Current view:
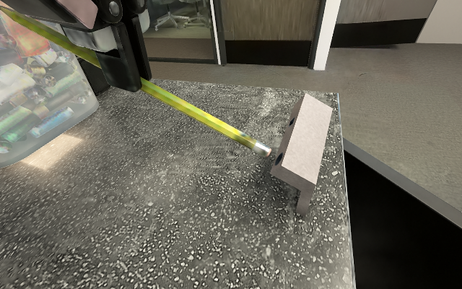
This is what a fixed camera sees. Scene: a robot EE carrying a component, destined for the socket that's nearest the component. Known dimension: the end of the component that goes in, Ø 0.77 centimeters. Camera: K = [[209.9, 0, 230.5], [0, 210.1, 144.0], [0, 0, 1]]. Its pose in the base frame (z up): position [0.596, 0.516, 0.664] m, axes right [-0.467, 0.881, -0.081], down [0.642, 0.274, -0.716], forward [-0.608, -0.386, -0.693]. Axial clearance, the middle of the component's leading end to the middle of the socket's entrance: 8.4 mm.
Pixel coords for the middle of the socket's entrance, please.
(278, 158)
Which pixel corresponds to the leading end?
(269, 152)
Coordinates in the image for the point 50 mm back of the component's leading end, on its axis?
(202, 116)
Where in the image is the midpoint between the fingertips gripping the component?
(130, 81)
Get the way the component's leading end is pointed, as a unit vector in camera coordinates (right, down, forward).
[0.88, 0.48, 0.04]
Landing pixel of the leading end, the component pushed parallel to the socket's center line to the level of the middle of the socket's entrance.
(280, 159)
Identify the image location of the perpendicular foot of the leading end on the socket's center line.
(268, 152)
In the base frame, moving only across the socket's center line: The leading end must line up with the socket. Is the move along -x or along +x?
-x
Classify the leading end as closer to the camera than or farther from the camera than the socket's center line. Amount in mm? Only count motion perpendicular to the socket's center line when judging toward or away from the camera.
Unclear from this view: probably between 10.0 mm closer and 1.0 mm farther. I'd look again from closer, or from another side.
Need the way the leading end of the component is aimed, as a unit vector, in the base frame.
[-0.13, 0.89, -0.44]
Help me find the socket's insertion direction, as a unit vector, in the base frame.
[-0.13, 0.88, -0.45]
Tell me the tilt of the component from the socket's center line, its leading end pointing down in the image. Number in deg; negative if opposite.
0
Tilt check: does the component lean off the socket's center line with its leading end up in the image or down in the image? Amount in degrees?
0°
